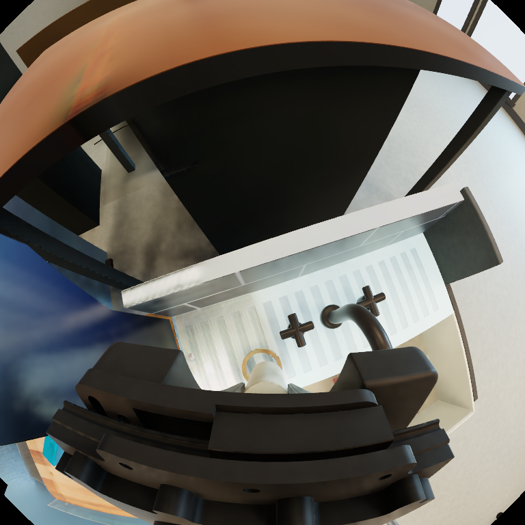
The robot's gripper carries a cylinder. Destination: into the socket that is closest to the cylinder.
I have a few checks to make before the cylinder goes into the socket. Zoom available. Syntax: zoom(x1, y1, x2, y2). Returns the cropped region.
zoom(210, 340, 310, 440)
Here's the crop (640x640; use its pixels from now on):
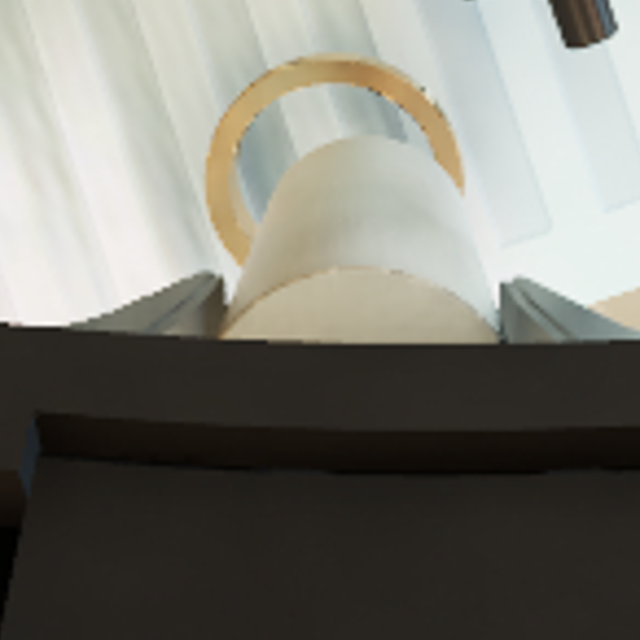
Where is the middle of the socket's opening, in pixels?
(333, 184)
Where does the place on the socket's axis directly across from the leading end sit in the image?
(330, 201)
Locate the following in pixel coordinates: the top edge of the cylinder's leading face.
(365, 134)
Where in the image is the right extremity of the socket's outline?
(439, 183)
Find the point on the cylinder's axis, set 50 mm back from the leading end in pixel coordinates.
(363, 315)
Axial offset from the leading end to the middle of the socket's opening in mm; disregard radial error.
Hard to tell when looking along the axis: about 5 to 31 mm. A look from the side would help.
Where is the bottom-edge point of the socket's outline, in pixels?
(333, 283)
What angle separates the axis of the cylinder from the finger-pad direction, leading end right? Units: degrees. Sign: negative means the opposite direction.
0
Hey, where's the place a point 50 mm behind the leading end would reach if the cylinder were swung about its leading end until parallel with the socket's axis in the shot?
(361, 310)
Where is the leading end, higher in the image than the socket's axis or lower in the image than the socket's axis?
Lower
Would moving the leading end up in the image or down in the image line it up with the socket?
Up
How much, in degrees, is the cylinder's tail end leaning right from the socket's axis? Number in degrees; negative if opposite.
0
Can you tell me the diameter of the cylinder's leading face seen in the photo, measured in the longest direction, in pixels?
203 px
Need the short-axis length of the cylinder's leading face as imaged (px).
189 px
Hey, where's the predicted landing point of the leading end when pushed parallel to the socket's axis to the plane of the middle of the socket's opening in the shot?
(366, 211)
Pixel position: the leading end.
(365, 231)
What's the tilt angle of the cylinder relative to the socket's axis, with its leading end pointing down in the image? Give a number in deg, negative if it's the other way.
-1
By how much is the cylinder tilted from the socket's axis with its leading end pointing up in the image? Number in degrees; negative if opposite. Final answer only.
1
